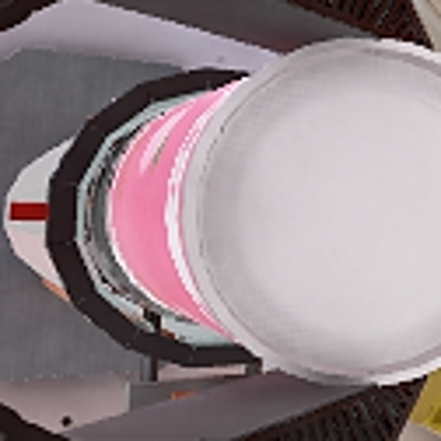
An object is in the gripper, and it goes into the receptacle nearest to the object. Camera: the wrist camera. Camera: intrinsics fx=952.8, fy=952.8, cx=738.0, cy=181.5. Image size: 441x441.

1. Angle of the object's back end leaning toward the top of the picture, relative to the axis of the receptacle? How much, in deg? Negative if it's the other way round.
0
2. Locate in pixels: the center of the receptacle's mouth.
(230, 217)
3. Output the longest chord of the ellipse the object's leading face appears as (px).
257
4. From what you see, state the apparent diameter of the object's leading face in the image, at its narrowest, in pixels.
232
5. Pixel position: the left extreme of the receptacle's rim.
(77, 218)
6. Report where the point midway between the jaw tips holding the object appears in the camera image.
(378, 210)
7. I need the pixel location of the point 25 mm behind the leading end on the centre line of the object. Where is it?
(266, 208)
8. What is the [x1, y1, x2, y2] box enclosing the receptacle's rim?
[79, 92, 357, 342]
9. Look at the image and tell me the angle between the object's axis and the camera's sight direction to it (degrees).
12
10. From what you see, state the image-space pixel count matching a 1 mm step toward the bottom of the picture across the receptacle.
3.8
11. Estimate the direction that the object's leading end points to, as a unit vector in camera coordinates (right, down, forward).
[-0.63, 0.02, 0.77]
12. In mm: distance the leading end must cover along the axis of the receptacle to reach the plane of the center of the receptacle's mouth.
Unclear from nearly end-on: about 0 to 15 mm. A side view would settle it.
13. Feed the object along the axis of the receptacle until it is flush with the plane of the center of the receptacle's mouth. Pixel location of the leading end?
(242, 208)
